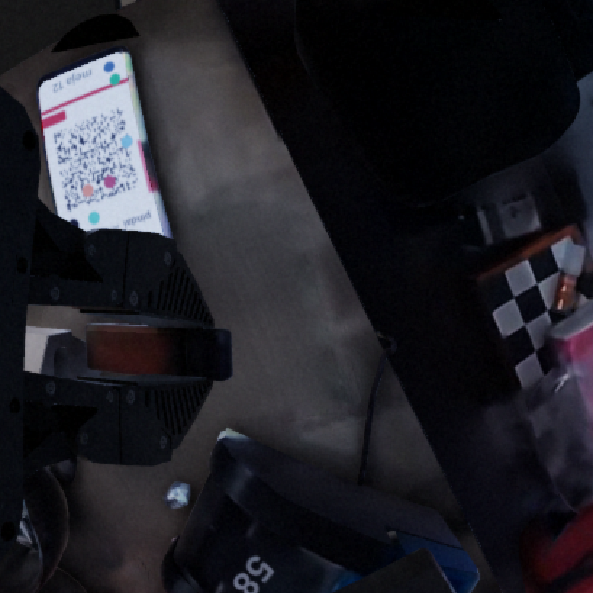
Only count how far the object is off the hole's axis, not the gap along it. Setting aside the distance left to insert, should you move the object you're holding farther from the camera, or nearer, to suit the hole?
Nearer

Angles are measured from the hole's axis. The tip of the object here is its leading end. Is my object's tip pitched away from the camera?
Yes.

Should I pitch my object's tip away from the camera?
No.

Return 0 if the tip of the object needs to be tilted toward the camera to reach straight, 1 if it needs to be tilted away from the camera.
0

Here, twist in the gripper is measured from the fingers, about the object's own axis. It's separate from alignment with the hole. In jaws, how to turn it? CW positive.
+8°

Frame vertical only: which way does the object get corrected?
Toward the bottom

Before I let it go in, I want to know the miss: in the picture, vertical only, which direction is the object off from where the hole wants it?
Up

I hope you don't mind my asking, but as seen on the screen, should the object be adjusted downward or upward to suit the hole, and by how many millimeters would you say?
Downward, 16.7 mm
